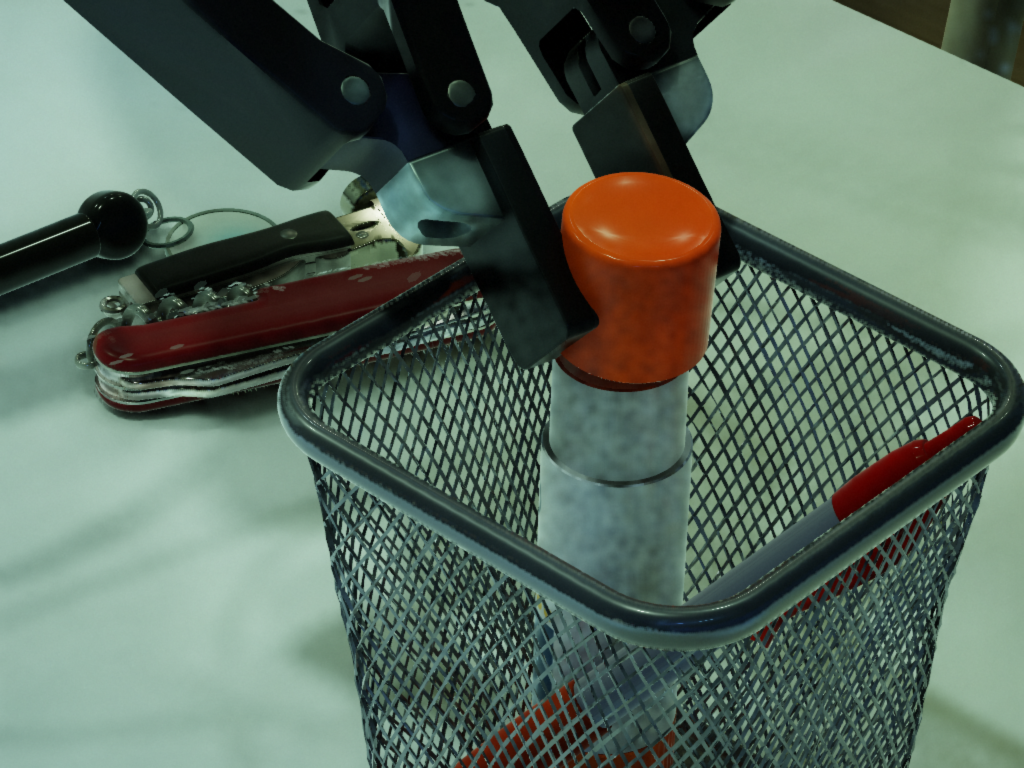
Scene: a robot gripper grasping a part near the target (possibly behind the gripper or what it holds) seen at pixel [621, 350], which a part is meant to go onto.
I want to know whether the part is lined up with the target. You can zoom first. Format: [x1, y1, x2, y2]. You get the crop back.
[470, 170, 770, 470]
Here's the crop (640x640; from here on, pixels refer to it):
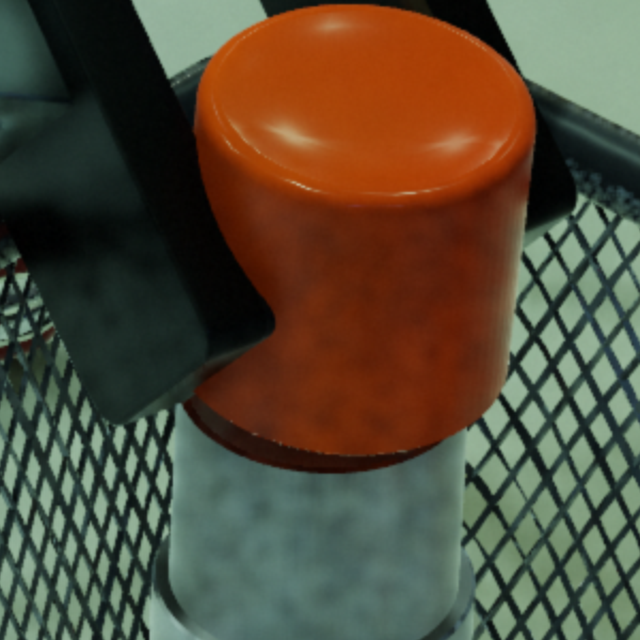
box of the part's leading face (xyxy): [170, 247, 508, 457]
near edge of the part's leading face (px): (334, 456)
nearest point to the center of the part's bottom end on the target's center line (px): (325, 341)
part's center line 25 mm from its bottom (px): (367, 101)
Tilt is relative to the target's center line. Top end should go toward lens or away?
away
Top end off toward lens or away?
toward
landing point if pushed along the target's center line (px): (337, 395)
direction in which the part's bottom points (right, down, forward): [-0.07, 0.78, 0.63]
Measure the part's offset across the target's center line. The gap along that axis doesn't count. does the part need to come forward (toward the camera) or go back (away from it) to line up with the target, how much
back, 1 mm
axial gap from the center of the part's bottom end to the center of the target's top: 4 mm
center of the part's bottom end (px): (339, 350)
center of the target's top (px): (323, 385)
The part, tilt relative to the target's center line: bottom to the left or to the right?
left
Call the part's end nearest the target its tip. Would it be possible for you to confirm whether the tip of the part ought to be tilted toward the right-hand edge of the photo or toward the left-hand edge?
It ought to be tilted toward the right-hand edge.
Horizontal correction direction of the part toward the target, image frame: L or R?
L
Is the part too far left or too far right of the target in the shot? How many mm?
Right, 1 mm
